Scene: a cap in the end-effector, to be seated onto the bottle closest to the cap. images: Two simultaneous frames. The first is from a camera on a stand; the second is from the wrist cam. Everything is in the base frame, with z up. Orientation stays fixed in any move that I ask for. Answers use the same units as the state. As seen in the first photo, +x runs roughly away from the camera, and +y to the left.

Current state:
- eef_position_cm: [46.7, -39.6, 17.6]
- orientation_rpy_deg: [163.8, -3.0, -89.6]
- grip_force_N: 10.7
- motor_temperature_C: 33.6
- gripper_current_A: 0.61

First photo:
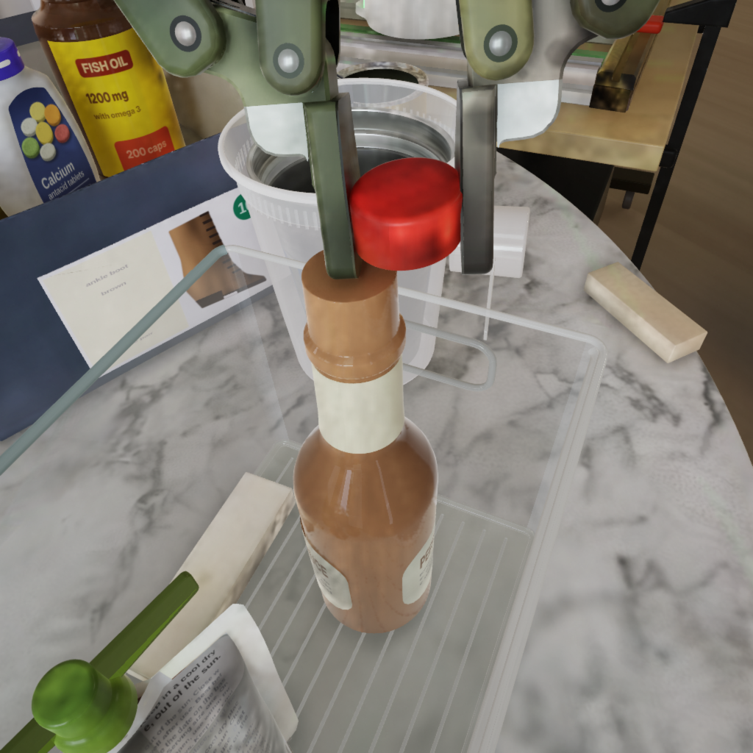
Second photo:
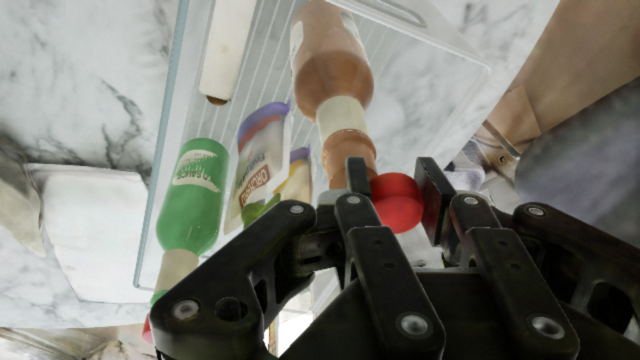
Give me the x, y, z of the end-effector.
[46.7, -39.6, 17.6]
